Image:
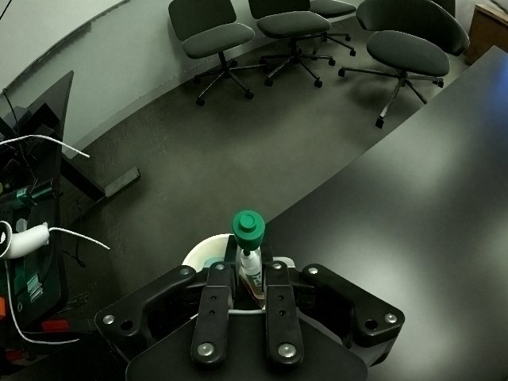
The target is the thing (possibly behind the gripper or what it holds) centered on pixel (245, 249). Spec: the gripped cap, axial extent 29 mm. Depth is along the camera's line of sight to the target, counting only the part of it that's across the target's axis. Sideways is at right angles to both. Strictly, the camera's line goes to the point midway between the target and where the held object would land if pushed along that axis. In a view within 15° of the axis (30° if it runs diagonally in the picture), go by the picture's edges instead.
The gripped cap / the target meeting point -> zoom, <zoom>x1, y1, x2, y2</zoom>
<zoom>200, 190, 300, 290</zoom>
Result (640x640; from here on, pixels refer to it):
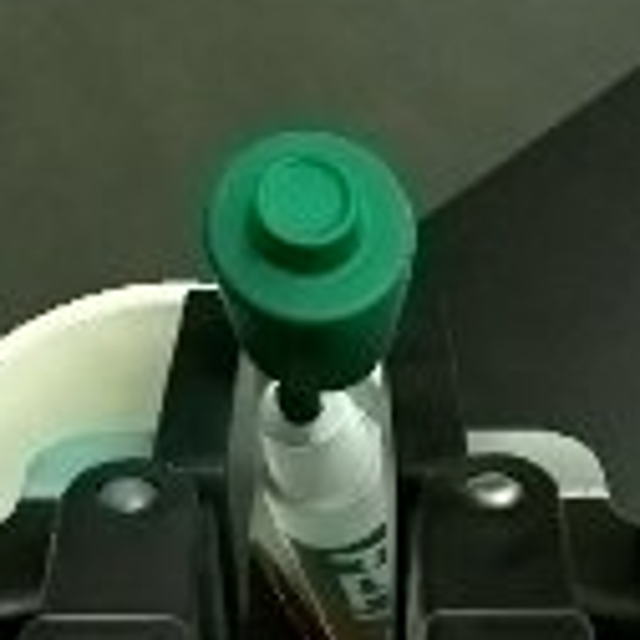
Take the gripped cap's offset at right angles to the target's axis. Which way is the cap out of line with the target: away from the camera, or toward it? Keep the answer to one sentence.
It is out of line toward the camera.
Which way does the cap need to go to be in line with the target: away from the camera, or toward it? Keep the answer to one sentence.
It needs to go away from the camera.
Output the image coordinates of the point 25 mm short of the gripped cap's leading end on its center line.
(306, 208)
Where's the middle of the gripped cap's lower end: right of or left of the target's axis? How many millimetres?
Right, 5.6 mm
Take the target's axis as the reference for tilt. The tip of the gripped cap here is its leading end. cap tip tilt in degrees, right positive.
-9
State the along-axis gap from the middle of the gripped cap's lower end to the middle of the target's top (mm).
27.3 mm
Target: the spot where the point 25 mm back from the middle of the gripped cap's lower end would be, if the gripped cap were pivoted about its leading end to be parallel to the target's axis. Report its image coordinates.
(256, 214)
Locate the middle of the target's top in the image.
(292, 382)
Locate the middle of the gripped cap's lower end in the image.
(313, 318)
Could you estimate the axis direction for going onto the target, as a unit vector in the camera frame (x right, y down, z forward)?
[0.18, 0.54, 0.83]
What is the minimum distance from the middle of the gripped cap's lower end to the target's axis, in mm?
8.6 mm
